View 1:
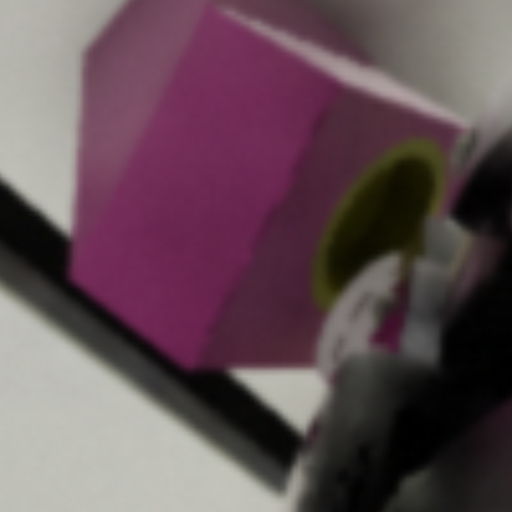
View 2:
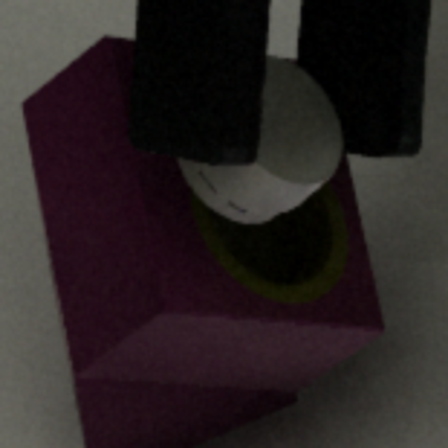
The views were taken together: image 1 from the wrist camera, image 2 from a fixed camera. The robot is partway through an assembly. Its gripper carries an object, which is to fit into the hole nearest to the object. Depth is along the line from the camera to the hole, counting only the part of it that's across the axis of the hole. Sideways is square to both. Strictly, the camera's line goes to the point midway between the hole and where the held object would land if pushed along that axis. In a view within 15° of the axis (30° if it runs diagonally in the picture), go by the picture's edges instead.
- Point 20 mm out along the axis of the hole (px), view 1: [493, 299]
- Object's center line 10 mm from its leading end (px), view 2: [271, 129]
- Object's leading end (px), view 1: [367, 319]
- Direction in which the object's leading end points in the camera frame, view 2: [-0.61, 0.43, 0.67]
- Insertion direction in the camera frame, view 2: [-0.60, 0.41, 0.69]
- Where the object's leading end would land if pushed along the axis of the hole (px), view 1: [330, 293]
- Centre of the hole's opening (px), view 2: [269, 214]
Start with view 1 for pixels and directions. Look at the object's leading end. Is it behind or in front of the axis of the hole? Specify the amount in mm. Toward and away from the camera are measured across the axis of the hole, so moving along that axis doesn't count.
In front, 2.0 mm
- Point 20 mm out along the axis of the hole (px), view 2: [348, 156]
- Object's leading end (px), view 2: [231, 160]
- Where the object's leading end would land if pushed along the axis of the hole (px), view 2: [204, 180]
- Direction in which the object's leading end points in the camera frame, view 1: [-0.77, -0.44, 0.46]
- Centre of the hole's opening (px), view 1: [382, 228]
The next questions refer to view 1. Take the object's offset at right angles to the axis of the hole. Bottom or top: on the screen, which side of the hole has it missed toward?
bottom
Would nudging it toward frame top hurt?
No
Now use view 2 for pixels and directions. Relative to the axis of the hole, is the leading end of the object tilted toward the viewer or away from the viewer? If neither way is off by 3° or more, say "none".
none
